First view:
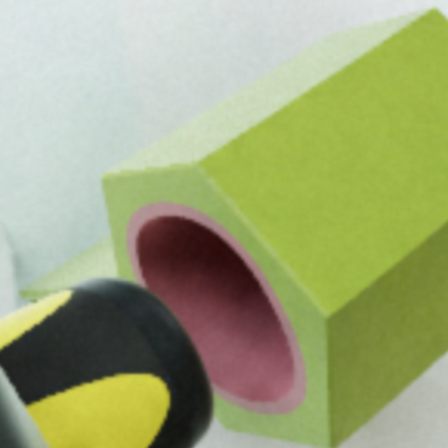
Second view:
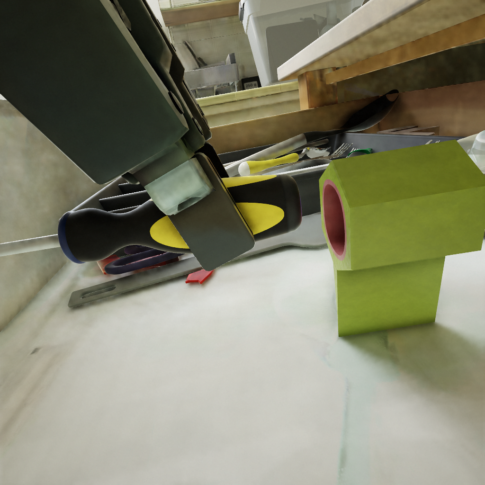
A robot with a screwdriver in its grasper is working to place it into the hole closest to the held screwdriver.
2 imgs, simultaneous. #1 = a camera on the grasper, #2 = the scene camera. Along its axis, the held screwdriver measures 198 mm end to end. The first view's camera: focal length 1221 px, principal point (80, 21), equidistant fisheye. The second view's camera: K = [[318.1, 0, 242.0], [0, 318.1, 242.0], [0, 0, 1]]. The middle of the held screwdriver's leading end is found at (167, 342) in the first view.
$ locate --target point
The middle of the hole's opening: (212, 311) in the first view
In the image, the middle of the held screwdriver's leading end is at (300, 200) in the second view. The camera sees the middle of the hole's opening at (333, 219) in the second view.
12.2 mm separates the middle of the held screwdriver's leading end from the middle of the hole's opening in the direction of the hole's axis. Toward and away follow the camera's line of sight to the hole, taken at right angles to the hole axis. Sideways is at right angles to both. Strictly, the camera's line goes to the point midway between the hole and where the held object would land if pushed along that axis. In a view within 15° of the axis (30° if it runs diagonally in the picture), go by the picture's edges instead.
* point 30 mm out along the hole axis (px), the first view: (27, 438)
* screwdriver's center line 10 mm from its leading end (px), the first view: (101, 387)
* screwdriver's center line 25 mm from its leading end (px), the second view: (239, 210)
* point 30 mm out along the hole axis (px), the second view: (260, 231)
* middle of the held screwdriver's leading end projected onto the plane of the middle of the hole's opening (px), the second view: (329, 196)
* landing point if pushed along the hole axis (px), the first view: (241, 290)
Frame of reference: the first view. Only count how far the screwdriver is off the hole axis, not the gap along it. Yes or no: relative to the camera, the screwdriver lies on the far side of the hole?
No
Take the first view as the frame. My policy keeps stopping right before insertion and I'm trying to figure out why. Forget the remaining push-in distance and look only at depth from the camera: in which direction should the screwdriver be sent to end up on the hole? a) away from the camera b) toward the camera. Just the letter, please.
a
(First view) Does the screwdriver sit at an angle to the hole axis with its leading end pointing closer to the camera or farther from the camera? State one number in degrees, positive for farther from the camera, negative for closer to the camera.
0
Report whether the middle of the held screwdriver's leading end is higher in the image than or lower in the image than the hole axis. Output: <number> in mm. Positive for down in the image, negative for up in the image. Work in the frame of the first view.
0.0
